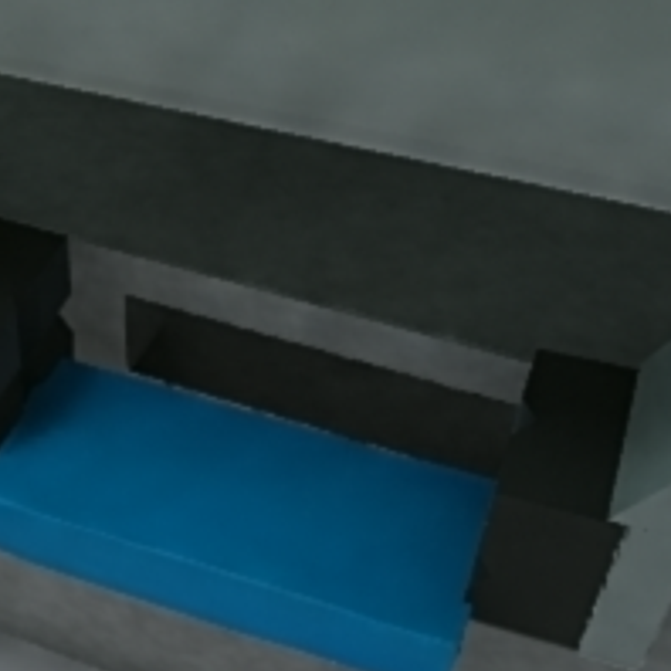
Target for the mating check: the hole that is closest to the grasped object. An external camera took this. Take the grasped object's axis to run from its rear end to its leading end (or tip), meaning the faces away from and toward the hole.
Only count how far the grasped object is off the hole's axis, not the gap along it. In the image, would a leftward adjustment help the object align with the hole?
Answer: No

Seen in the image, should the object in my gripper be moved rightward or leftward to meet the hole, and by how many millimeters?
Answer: Rightward, 3.1 mm

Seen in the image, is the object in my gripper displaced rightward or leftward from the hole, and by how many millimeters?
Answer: Leftward, 3.1 mm

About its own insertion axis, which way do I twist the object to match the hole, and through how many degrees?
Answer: Counterclockwise, through 2 degrees.

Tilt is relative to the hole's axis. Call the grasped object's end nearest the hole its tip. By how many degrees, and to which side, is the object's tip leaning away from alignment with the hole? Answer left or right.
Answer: 3 degrees, left

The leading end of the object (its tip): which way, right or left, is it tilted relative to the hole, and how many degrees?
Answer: Left, 3°

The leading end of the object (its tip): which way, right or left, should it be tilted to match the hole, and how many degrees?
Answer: Right, 3°

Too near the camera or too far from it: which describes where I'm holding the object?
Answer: Too near the camera.

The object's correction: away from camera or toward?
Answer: Away from the camera.

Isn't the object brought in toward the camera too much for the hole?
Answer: Yes

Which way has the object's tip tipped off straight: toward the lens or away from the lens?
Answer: Away from the lens, by 2°.

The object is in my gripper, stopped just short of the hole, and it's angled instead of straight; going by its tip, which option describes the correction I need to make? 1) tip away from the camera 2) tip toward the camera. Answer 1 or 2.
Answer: 2

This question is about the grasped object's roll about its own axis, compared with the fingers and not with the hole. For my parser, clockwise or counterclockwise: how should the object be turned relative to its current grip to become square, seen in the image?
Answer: counterclockwise

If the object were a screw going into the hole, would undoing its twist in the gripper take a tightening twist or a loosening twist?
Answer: It would take a loosening twist of 2 degrees.

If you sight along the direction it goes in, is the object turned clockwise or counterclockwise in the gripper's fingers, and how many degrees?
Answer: Clockwise, 2 degrees
